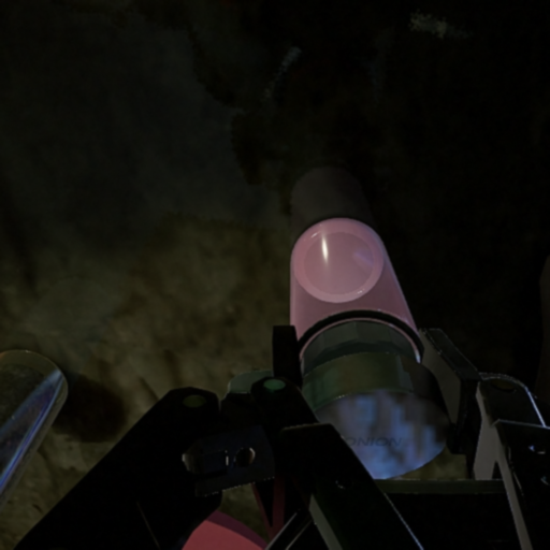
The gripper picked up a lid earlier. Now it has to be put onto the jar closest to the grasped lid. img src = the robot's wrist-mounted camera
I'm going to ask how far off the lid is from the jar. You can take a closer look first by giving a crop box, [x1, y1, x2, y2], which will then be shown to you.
[240, 290, 450, 500]
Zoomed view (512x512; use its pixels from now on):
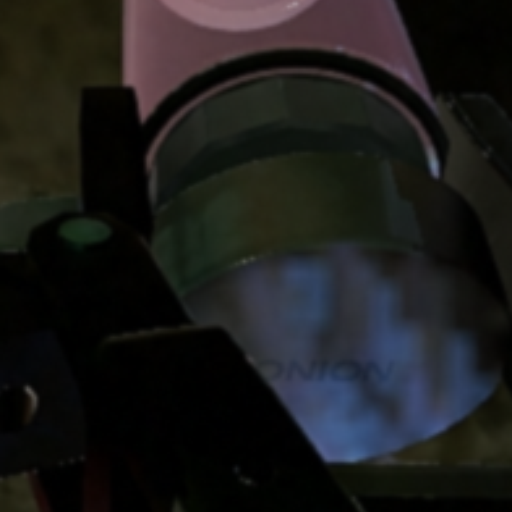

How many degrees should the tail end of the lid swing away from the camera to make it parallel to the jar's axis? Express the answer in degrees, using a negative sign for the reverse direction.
-12

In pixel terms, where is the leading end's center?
(303, 274)

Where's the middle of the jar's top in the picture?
(297, 243)

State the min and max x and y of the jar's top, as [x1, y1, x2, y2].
[145, 118, 448, 355]

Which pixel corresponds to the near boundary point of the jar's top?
(274, 119)

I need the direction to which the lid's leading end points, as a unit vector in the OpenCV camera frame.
[-0.02, -0.63, 0.78]

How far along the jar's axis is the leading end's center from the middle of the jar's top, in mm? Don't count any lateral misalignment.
5 mm

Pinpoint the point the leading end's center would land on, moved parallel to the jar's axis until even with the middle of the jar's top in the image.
(297, 244)

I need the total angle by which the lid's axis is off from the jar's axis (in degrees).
12
